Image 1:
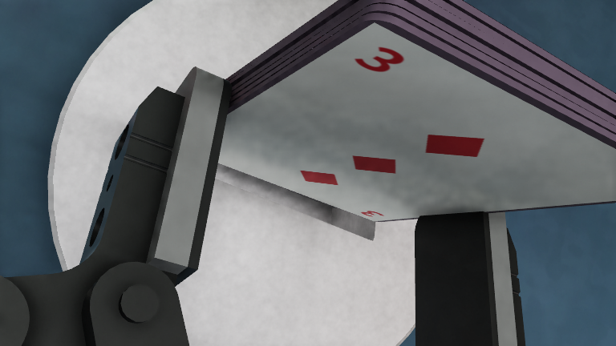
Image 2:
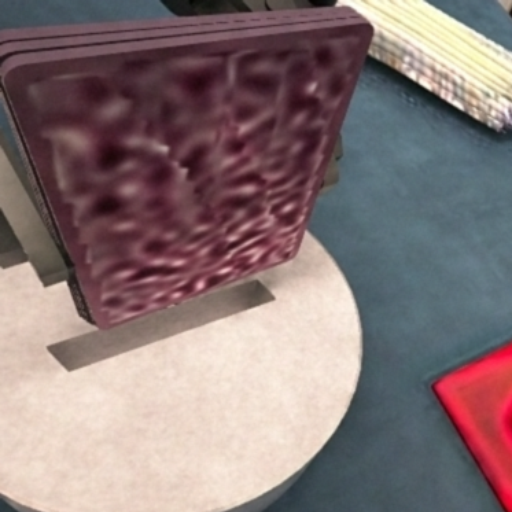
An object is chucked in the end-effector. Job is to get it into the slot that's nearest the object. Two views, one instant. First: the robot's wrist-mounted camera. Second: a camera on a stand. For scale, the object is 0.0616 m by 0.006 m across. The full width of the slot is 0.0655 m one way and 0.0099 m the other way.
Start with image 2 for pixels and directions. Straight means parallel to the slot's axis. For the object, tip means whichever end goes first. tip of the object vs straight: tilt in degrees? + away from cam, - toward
+5°
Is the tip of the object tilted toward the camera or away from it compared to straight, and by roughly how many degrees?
Away from the camera, 5°
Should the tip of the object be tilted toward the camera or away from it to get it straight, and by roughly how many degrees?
Toward the camera, 5°
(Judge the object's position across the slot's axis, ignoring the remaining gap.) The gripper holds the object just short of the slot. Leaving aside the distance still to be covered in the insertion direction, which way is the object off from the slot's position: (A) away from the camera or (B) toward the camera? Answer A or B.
A
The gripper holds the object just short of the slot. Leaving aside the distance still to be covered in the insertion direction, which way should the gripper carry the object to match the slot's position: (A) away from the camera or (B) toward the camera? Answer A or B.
B
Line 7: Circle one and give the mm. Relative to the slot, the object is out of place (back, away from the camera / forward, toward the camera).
Back, away from the camera, 3.0 mm
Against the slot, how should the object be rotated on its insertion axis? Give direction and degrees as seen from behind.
Clockwise 2°
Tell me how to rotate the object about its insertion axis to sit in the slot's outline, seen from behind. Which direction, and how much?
Clockwise, 2 degrees
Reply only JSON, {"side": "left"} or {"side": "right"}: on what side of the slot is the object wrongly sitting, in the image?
{"side": "right"}
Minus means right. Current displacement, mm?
-6.2 mm
